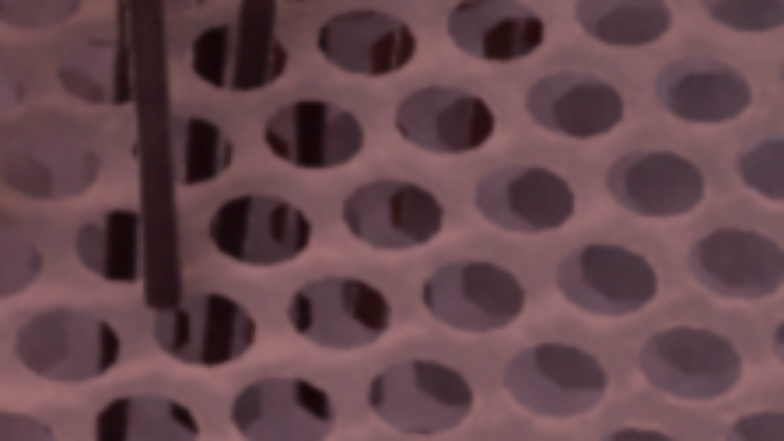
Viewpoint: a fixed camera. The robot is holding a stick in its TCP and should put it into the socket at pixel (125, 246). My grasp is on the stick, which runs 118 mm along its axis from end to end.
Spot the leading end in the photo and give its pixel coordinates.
(163,297)
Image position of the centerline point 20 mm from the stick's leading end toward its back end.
(151,94)
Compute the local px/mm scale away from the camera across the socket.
8.9
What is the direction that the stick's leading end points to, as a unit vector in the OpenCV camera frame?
[0.03, 0.79, 0.61]
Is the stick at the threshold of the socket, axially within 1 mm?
yes
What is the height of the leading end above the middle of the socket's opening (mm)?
0.3 mm
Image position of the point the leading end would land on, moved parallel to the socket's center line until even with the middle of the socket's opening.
(163,300)
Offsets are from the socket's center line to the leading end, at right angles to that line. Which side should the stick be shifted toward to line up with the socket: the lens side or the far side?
the far side
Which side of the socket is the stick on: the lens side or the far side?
the lens side
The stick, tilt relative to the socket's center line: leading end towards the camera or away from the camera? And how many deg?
towards, 5 degrees
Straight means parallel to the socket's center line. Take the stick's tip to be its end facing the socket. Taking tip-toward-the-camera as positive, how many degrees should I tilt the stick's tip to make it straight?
-5 degrees
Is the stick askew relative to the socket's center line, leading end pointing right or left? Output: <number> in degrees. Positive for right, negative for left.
5
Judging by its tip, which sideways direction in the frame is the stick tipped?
Right
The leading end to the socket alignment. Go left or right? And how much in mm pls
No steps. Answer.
left, 3.2 mm
